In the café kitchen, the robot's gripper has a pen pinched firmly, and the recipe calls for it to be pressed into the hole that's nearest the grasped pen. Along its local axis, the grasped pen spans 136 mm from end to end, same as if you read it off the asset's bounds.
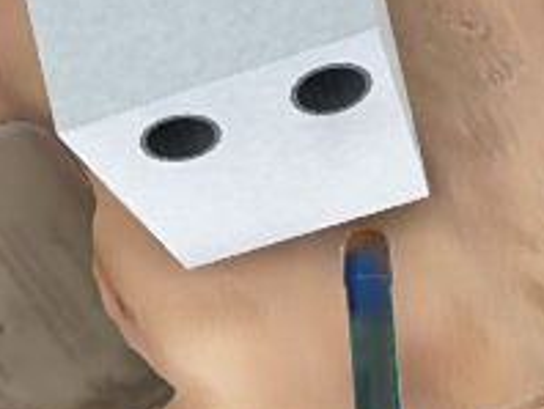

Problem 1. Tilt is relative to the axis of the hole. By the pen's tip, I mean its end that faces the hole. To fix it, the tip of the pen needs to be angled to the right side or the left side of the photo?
It needs to be angled to the left side.

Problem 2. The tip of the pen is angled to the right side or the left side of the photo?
It is angled to the right side.

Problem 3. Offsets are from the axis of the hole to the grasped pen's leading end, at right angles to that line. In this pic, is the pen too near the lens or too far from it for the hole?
Too far

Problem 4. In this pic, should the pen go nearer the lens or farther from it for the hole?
Nearer
